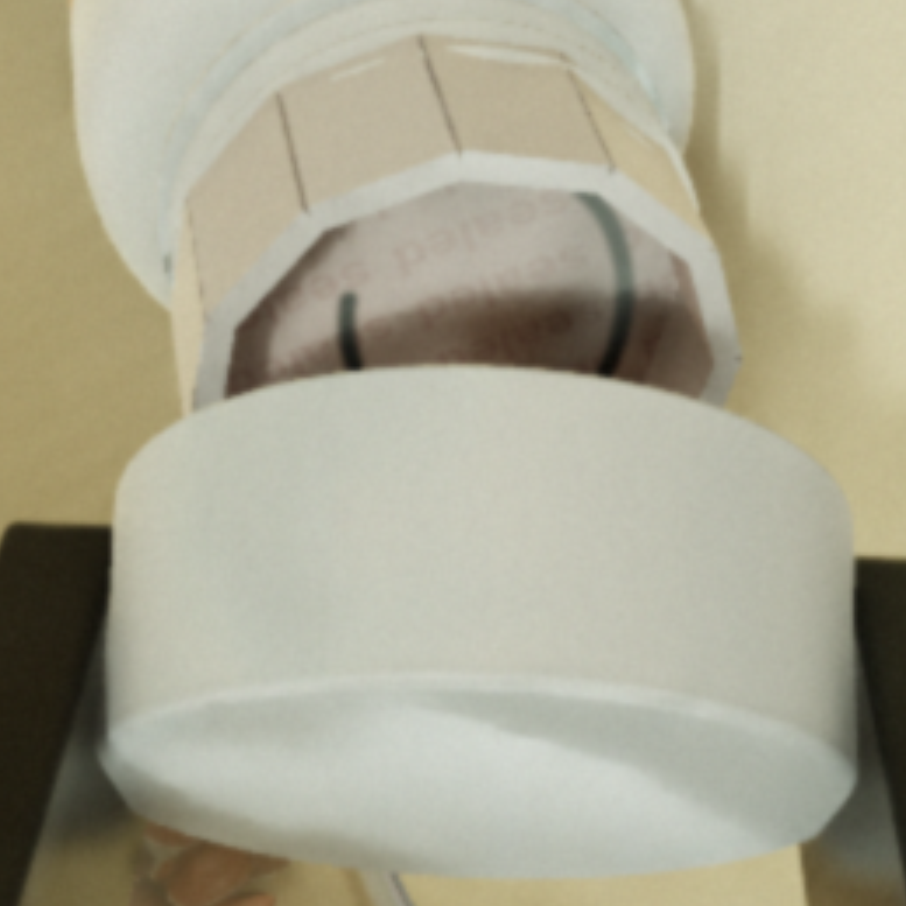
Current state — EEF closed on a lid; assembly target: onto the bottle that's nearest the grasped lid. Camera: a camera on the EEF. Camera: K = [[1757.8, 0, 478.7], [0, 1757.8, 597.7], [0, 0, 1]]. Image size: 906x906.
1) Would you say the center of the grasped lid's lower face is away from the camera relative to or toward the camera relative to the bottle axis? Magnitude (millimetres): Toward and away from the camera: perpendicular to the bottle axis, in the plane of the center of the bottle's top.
Toward, 2.2 mm

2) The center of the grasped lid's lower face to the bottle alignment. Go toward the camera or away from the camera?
Away

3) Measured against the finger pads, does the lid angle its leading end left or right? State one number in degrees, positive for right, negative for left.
0

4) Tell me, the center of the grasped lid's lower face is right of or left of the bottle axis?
Left

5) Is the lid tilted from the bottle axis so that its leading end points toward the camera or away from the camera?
Toward

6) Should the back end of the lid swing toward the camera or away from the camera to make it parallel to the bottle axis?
Toward

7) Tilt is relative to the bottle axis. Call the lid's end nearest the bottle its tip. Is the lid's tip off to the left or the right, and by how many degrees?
The right, 17°

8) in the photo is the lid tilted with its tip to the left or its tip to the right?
right

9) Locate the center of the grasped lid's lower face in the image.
(483, 534)

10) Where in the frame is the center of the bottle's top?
(469, 401)

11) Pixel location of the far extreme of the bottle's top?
(523, 587)

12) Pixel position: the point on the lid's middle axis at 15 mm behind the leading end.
(474, 772)

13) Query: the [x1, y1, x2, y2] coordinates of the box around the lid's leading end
[116, 361, 852, 652]

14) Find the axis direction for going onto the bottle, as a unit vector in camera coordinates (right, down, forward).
[-0.19, -0.70, 0.69]

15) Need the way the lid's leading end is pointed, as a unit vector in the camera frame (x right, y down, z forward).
[0.04, -0.94, 0.35]

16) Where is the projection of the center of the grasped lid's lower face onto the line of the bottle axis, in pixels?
(515, 551)

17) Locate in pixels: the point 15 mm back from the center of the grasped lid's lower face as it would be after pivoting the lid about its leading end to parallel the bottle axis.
(536, 717)

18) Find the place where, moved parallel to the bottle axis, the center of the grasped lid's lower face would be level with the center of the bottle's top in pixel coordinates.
(439, 383)

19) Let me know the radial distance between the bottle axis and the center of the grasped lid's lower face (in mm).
2.7 mm
